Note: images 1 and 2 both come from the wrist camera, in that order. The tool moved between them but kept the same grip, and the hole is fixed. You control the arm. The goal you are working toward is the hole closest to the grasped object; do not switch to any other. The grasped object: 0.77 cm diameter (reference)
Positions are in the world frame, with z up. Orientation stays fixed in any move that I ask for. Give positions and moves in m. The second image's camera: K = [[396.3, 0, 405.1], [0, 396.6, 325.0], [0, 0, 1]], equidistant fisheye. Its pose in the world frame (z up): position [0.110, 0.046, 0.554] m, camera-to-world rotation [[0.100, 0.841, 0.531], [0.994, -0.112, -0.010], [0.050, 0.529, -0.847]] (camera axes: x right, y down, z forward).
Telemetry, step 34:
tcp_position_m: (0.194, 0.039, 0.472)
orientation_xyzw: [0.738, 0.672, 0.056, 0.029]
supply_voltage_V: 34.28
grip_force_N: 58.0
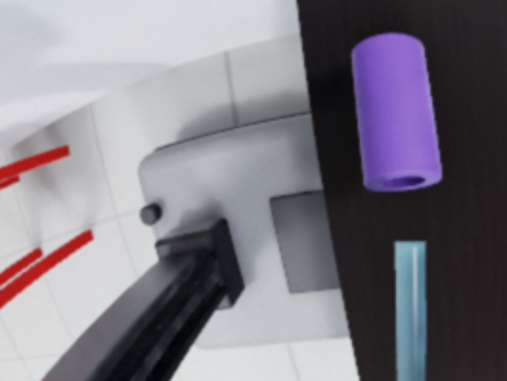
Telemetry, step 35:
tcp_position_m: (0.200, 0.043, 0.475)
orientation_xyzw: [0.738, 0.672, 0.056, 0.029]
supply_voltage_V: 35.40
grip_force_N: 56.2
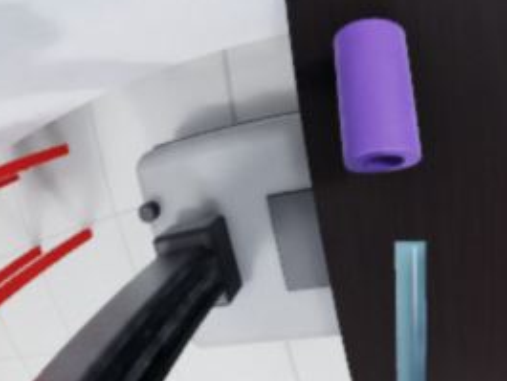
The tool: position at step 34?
(0.194, 0.039, 0.472)
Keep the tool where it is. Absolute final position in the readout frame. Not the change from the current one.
(0.200, 0.043, 0.475)
